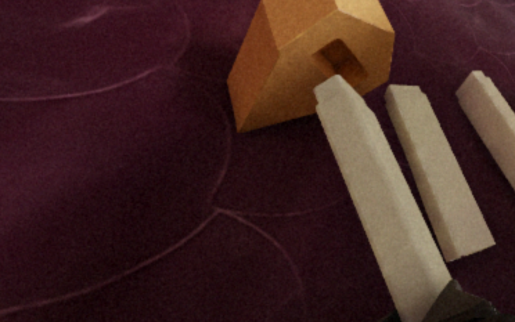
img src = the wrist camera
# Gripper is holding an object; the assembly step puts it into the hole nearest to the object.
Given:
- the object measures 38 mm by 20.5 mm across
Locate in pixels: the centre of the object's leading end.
x=340, y=95
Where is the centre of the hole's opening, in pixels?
x=341, y=67
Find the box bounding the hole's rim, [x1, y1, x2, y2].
[306, 36, 370, 92]
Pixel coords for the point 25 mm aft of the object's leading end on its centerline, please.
x=356, y=132
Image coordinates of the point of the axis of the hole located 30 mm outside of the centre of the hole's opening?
x=356, y=105
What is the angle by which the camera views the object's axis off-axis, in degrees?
55
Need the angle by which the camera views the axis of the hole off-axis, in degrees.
46
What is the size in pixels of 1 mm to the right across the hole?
1.6
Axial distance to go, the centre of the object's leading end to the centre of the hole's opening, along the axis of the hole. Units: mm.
25.0 mm
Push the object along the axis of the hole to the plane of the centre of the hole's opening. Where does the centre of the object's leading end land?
x=328, y=63
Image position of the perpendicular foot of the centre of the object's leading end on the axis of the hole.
x=354, y=98
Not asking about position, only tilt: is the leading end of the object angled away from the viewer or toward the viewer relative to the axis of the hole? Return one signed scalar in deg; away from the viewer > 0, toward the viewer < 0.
-4
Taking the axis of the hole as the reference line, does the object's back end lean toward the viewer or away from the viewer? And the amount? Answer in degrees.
4° away
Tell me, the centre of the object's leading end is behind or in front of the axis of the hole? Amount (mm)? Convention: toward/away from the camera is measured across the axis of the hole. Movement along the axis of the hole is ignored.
6.6 mm in front
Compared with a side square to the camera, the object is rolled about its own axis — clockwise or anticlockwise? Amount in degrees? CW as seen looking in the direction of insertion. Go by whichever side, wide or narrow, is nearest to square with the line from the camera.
16° anticlockwise
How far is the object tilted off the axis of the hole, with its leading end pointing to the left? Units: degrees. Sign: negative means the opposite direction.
2
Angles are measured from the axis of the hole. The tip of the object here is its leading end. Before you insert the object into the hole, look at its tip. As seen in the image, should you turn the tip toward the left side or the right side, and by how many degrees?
The right side, 2 degrees
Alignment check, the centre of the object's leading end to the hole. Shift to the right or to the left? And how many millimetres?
6.6 mm right
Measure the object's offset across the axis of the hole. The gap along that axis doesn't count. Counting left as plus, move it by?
-6.6 mm
